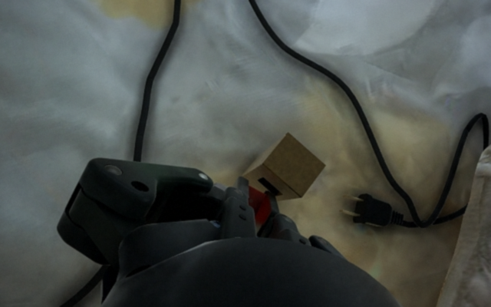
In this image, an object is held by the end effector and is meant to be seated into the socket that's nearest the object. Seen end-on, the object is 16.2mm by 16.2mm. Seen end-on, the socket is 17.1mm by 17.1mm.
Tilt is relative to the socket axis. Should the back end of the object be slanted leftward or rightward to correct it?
It should be slanted leftward.
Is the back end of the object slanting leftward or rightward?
It slants rightward.
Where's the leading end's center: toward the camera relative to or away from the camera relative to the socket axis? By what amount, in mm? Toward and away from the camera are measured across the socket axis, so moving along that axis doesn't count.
Unclear from this view: somewhere between 8.0 mm toward and 4.0 mm away. A closer look or another angle would help.
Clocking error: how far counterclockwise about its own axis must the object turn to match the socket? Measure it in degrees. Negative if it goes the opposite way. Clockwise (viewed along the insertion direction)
-1
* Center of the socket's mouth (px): (269, 187)
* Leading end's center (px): (253, 190)
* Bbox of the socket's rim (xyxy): [256, 176, 283, 196]
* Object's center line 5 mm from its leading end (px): (250, 197)
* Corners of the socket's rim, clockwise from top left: (256, 180), (263, 176), (283, 194), (275, 196)
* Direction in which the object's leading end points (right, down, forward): [0.45, -0.84, 0.30]
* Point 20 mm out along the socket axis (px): (250, 210)
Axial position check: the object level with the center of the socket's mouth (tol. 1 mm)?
No
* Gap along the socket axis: 9.8 mm
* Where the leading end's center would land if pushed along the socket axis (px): (263, 178)
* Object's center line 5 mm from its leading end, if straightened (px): (249, 196)
